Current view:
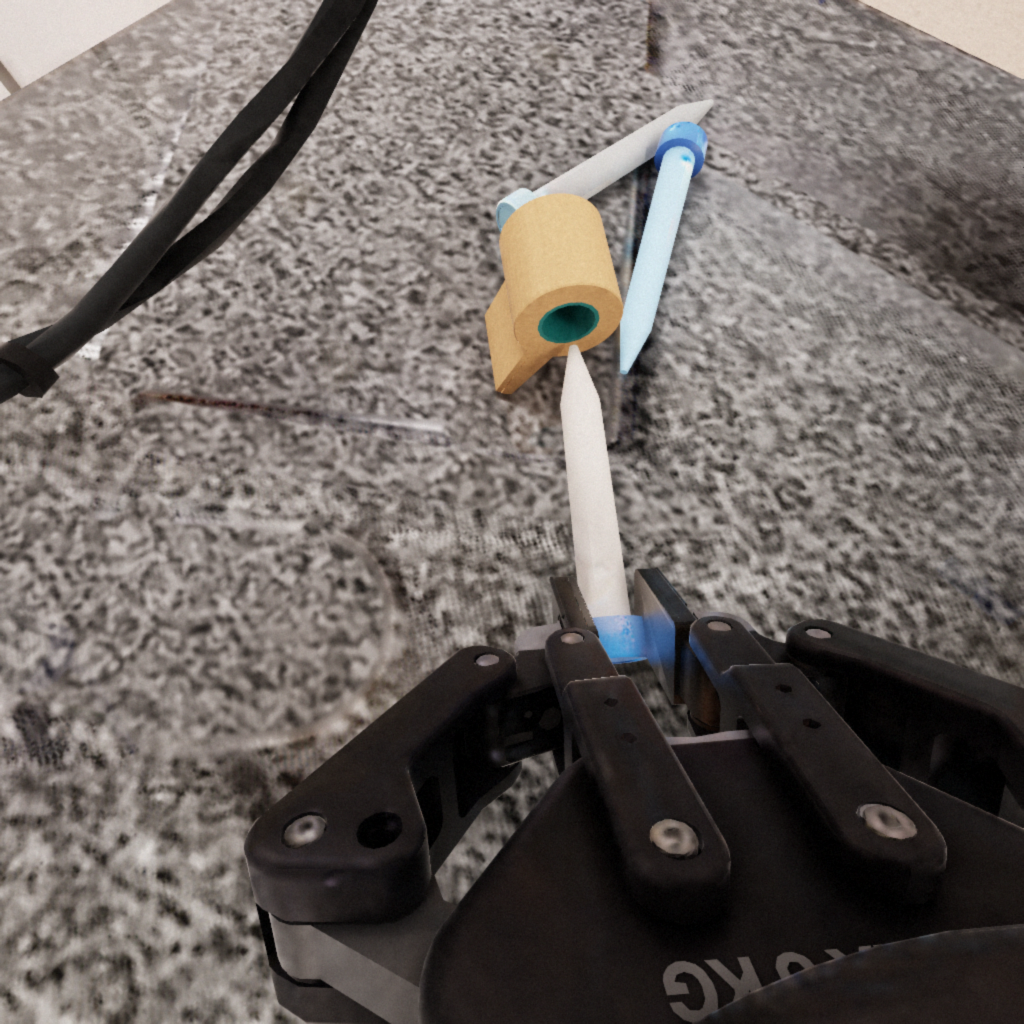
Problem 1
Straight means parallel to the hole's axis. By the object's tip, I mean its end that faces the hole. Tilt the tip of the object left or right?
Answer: Left
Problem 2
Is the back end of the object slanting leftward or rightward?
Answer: It slants leftward.
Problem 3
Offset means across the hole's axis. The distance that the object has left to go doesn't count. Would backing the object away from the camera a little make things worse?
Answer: Yes
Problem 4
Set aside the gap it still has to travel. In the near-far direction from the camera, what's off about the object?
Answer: It's too far from the camera.
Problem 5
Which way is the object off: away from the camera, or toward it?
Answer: away
